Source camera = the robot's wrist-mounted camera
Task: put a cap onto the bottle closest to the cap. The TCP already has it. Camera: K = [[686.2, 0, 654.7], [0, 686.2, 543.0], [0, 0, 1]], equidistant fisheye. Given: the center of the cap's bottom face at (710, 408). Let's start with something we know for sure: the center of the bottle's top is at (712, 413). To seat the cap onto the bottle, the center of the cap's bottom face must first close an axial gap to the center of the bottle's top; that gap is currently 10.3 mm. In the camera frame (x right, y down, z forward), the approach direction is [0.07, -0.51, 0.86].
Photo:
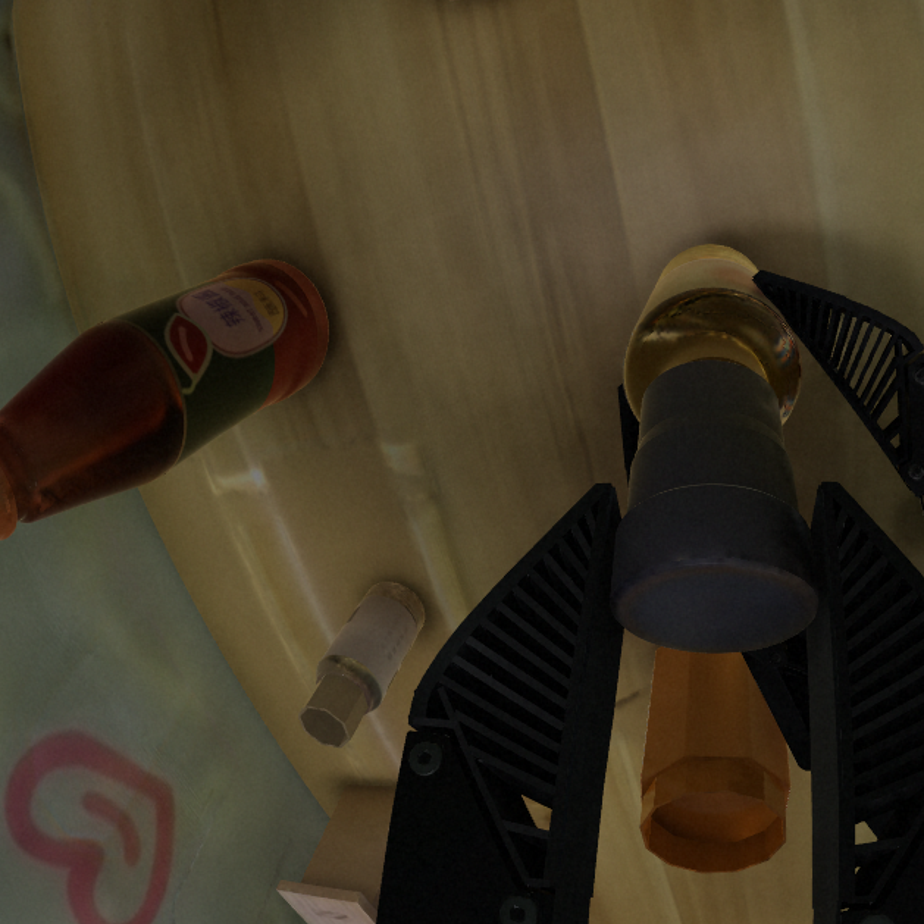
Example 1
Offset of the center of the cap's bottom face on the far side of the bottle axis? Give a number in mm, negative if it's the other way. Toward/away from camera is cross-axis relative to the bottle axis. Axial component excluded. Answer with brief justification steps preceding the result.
Leading end at (710, 408), bottle at (712, 413)
Gap along the axis ≈ 10.3 mm
Pushed straight on, it lands at (710, 392)
Its miss has a component of 20.5 px towards the camera
Scale that way ≈ 4.51 px/mm
Offset = 20.5 / 4.51 = 4.5 mm
Answer: -4.5

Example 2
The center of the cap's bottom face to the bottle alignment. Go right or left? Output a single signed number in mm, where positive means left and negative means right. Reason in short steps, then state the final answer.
Leading end at (710, 408), bottle at (712, 413)
Gap along the axis ≈ 10.3 mm
Pushed straight on, it lands at (710, 392)
Its miss has a component of 2.5 px left
Scale that way ≈ 4.79 px/mm
Offset = 2.5 / 4.79 = 0.5 mm
Answer: -0.5

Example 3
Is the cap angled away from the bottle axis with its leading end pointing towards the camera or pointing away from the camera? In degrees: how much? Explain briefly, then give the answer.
Leading end at (710, 408)
30 mm back along its center line: (711, 539)
If it were straight, that would be at (710, 472)
The difference has a component of 76.6 px away from the camera
At about 5.52 px/mm, that's 76.6 / 5.52 = 13.9 mm
Its rear end leans asin(13.9 / 30) = 28° that way, so its leading end points towards the camera
Answer: 28 degrees towards

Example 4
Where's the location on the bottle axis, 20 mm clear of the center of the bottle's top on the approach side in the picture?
(713, 449)

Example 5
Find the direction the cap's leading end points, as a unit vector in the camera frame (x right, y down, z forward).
[0.04, -0.85, 0.53]
